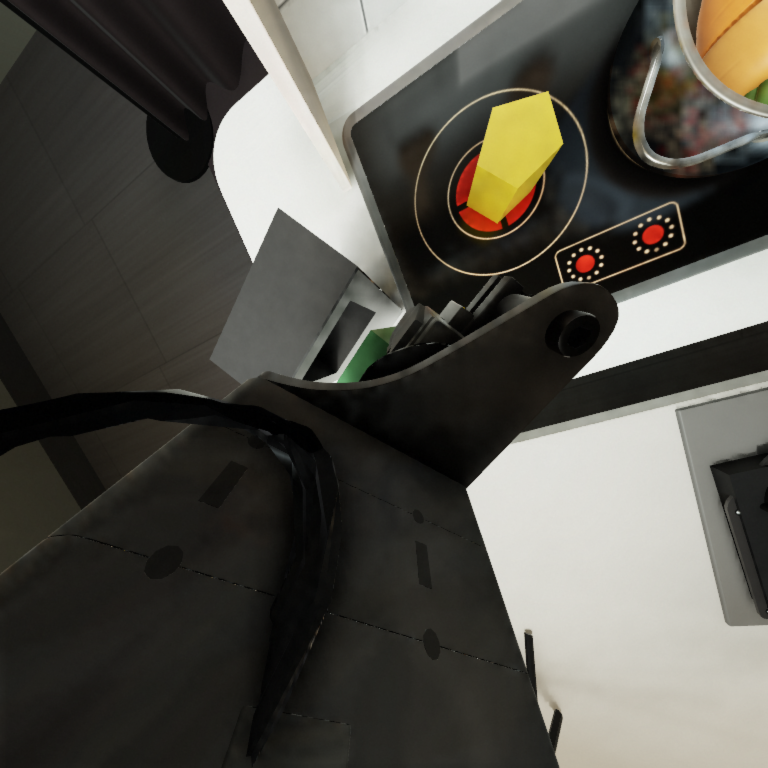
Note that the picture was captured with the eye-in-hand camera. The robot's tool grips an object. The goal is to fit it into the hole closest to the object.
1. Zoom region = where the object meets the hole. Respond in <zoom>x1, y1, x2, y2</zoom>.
<zoom>250, 210, 470, 430</zoom>
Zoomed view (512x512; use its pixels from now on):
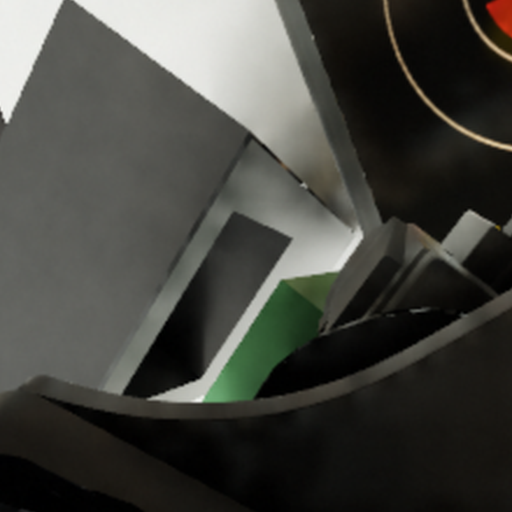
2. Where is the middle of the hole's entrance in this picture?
(213, 314)
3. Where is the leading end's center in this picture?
(261, 353)
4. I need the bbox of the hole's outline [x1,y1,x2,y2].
[109, 210, 293, 413]
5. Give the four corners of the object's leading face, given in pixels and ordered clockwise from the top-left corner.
(280, 278), (341, 269), (250, 400), (165, 455)
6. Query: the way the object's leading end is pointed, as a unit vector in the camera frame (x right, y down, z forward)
[-0.78, -0.63, 0.06]
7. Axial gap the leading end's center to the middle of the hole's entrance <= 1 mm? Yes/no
No
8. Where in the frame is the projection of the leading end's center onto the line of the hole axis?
(265, 354)
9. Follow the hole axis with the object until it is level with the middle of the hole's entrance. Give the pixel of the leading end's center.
(207, 312)
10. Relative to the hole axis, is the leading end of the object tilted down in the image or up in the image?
Up
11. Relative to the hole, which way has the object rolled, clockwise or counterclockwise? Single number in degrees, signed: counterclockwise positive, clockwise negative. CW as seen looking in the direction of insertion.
7
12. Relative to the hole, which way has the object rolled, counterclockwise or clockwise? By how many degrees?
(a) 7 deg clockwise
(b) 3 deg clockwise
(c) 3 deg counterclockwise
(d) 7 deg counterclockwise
d
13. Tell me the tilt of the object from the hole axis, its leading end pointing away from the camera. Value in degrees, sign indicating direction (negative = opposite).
1
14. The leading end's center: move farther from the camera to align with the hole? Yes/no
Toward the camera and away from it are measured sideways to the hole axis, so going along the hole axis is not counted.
Yes
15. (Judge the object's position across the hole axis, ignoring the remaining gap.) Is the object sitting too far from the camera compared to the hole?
No
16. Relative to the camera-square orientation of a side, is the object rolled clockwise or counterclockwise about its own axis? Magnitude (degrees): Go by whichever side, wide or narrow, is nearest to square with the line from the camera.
Counterclockwise, 22 deg
